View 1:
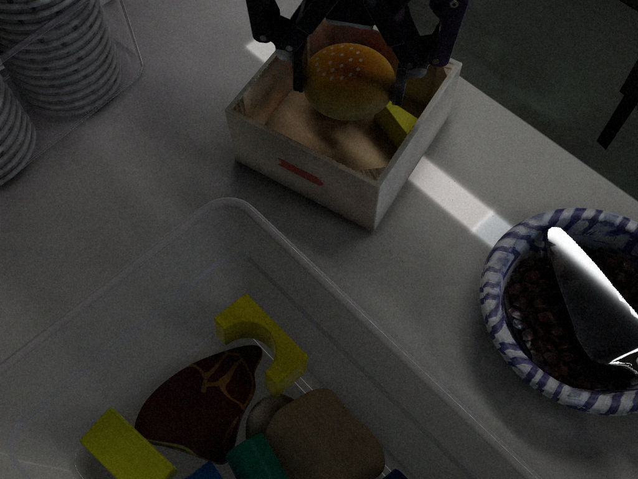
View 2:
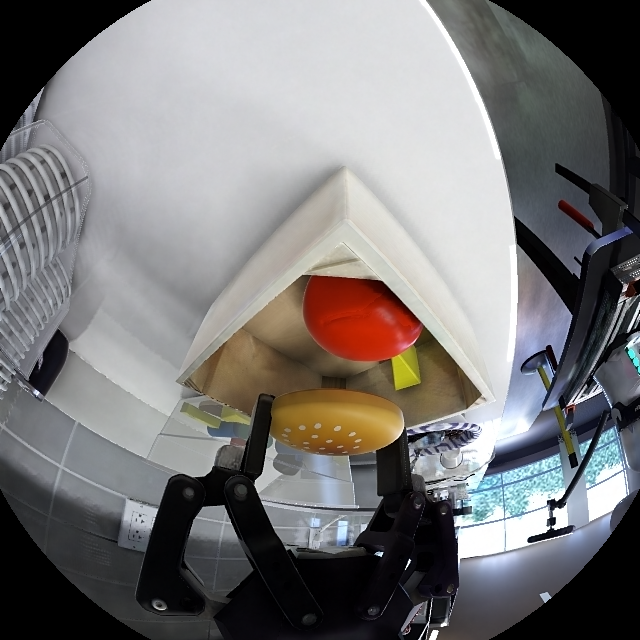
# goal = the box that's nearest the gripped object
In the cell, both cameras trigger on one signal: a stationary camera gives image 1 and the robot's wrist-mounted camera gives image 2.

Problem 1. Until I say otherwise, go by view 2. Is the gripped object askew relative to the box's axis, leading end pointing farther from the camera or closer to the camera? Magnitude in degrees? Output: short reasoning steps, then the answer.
If it were straight, the gripped object would be seen about 70° from end-on
It's seen about 69° from end-on
Its back end leans 70 - 69 = 1° closer to the camera, so its leading end points farther from the camera
Final answer: 1° farther
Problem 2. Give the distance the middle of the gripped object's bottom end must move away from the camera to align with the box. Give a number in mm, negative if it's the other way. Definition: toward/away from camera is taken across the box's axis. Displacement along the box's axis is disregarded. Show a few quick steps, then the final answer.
View 2: leading end at (334, 417), box at (333, 402)
View 1: leading end at (348, 85), box at (345, 86)
Let g be the gap along the axis, d the offset away from view 2's camera, and s the offset to the right in view 2
s ≈ 1.0 mm
In view 2 it looks 7.6 mm out along the axis: 0.92 g + 0.4 d = 7.6
In view 1 it looks 0.5 mm out along the axis: 0.65 g - 0.73 d + 0.21 s = 0.5
Solving: g = 6.1 mm, d = 5.0 mm
Final answer: -5.0
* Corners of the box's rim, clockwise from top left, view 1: (318, 4), (455, 64), (376, 181), (231, 108)
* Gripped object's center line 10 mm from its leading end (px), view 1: (348, 76)
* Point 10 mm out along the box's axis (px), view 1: (345, 77)
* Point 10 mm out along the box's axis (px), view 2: (332, 421)
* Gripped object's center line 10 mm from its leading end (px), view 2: (333, 435)
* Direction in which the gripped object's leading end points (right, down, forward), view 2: [0.08, -0.72, 0.69]
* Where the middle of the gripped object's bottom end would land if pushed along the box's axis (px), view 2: (335, 406)
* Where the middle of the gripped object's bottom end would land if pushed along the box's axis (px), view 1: (348, 91)
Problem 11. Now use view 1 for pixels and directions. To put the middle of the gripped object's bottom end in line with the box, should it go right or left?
Left
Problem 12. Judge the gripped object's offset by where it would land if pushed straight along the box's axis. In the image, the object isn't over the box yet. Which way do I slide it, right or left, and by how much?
Left, 2.4 mm
